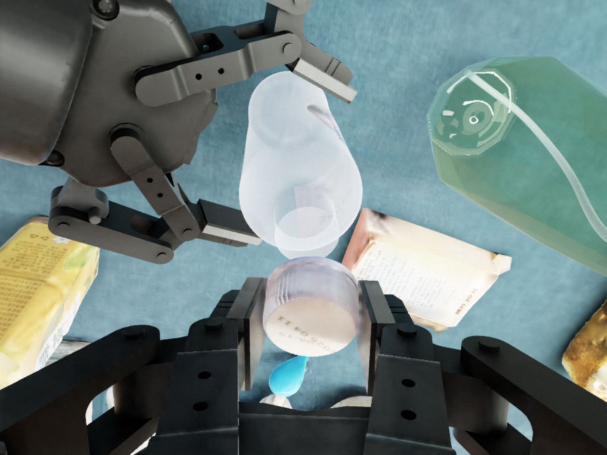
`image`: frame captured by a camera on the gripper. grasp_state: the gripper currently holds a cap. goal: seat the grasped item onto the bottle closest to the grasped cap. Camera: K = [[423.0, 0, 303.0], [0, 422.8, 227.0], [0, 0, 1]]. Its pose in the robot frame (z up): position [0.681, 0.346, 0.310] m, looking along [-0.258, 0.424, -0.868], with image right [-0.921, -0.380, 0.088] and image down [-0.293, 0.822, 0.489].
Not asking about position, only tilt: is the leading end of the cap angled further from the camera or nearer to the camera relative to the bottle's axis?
Nearer

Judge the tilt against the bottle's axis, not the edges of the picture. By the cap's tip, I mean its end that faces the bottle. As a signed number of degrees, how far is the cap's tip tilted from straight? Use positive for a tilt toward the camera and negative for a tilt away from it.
+7°

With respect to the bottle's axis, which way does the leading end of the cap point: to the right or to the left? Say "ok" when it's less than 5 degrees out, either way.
Right

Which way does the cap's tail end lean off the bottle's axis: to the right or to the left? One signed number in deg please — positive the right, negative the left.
-8

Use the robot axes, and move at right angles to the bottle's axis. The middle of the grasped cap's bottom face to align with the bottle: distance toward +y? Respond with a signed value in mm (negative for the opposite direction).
-11

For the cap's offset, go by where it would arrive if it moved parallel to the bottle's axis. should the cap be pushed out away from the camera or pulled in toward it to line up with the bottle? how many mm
pulled in toward the camera, 12 mm

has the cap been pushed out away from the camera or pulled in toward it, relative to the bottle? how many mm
pushed out away from the camera, 12 mm

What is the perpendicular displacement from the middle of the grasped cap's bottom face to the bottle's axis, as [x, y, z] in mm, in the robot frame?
[4.5, -10.9, 0.0]

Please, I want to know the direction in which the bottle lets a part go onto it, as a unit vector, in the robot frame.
[0.00, 0.00, -1.00]
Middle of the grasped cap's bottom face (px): (312, 290)
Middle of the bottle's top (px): (307, 235)
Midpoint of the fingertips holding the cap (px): (311, 311)
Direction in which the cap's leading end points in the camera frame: [0.04, -0.61, 0.79]
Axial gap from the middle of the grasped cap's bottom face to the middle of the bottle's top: 19 mm
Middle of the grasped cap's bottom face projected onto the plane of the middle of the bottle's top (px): (307, 261)
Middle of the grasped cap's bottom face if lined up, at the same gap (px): (312, 262)
